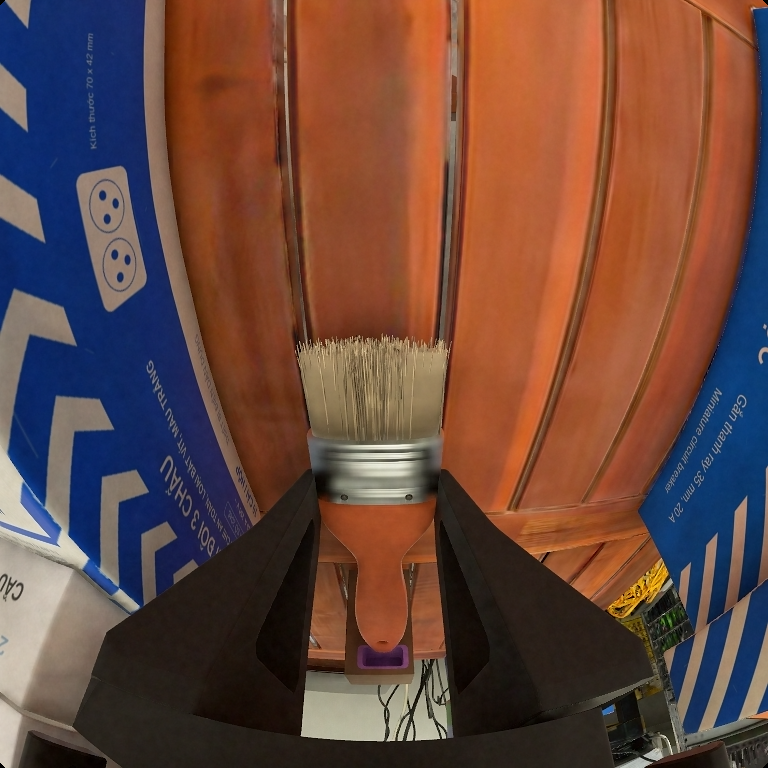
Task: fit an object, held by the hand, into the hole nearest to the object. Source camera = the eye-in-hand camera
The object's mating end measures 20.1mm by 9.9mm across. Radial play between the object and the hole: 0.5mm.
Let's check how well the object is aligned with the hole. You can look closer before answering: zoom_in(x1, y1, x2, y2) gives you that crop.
zoom_in(330, 590, 440, 700)
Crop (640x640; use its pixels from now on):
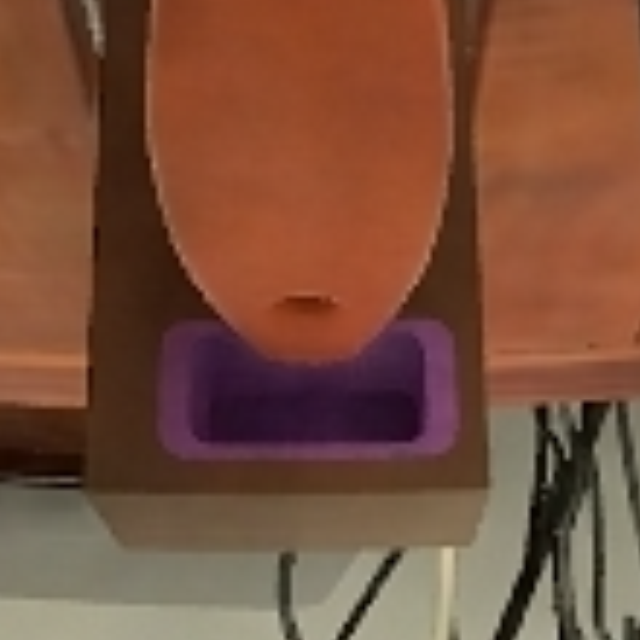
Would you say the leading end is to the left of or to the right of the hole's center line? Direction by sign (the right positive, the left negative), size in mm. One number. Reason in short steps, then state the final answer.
Leading end at (309, 332), hole at (307, 389)
Gap along the axis ≈ 5.8 mm
Pushed straight in, it lands at (311, 346)
Its miss has a component of 3.3 px to the right
Scale that way ≈ 11.15 px/mm
Offset = 3.3 / 11.15 = 0.3 mm
=> +0.3
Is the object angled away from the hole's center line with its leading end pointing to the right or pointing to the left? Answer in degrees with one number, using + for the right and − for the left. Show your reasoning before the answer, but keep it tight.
Leading end at (309, 332)
50 mm back along its center line: (298, 72)
If it were straight, that would be at (295, 165)
The difference has a component of 2.8 px to the right
At about 14.35 px/mm, that's 2.8 / 14.35 = 0.2 mm
Its rear end leans asin(0.2 / 50) = 0° that way
=> 0
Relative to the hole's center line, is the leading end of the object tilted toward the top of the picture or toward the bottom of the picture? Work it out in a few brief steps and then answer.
Leading end at (309, 332)
50 mm back along its center line: (298, 72)
If it were straight, that would be at (295, 165)
The difference has a component of 95.4 px toward the top of the picture
At about 12.68 px/mm, that's 95.4 / 12.68 = 7.5 mm
Its rear end leans asin(7.5 / 50) = 9° that way, so its leading end points toward the bottom of the picture
=> Down
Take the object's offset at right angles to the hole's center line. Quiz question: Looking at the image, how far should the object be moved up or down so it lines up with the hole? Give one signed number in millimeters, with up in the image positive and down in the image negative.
-4.3 mm
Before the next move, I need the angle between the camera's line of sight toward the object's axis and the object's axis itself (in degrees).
23 degrees
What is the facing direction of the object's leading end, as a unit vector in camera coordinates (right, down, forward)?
[0.01, 0.89, 0.45]
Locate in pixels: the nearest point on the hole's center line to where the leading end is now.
(306, 376)
